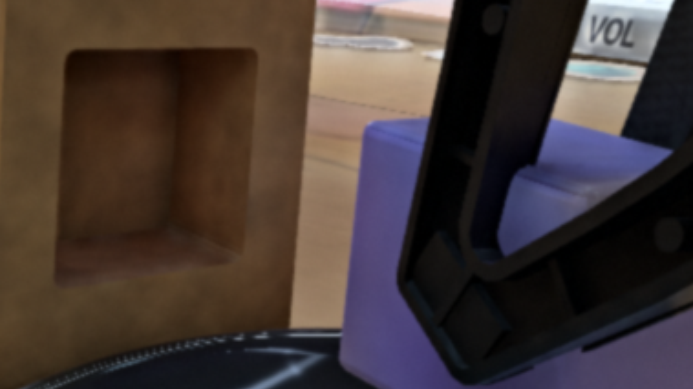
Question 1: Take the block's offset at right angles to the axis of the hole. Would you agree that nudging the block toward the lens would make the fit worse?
No
